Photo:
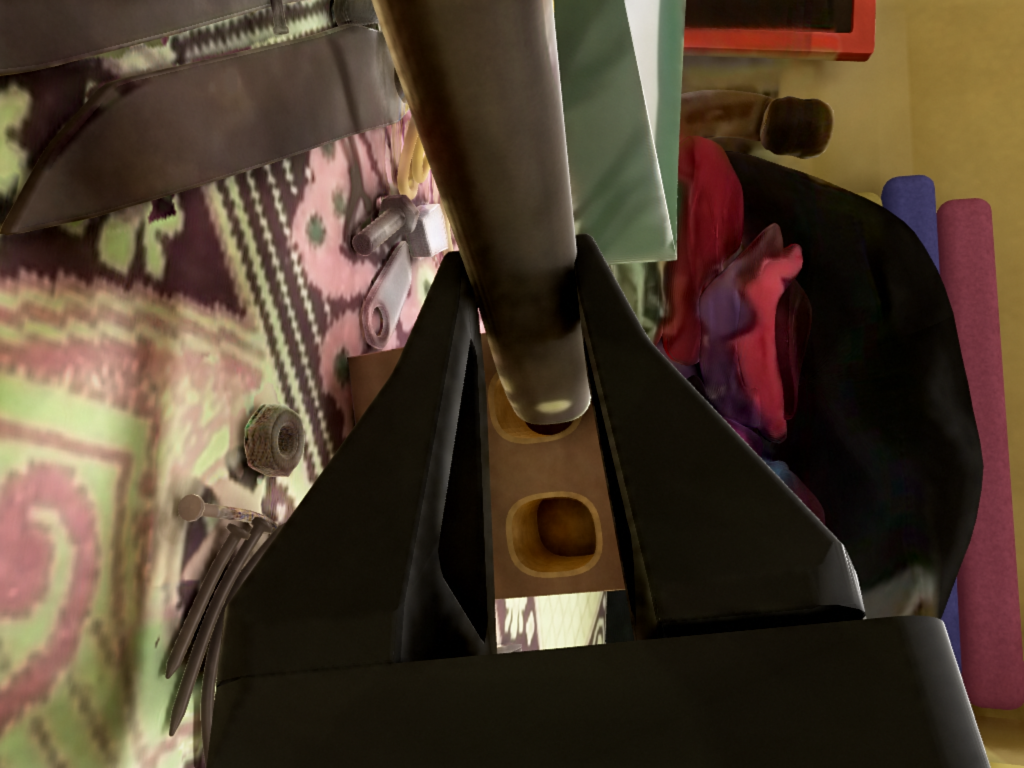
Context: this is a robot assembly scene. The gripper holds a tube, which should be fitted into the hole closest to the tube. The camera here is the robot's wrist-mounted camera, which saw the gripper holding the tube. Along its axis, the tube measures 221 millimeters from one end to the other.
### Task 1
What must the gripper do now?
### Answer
Tilt the tube's rear end 19° toward the bottom of the picture and 10° to the far side, pivoting on its leading end. Shift the tube 2 mm toward the bottom of the picture and 5 mm to the far side. Then guide it straight in.
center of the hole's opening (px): [534, 400]
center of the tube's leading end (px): [551, 394]
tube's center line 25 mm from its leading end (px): [542, 353]
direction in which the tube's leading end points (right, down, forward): [0.12, 0.35, 0.93]
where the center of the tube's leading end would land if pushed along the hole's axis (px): [554, 394]
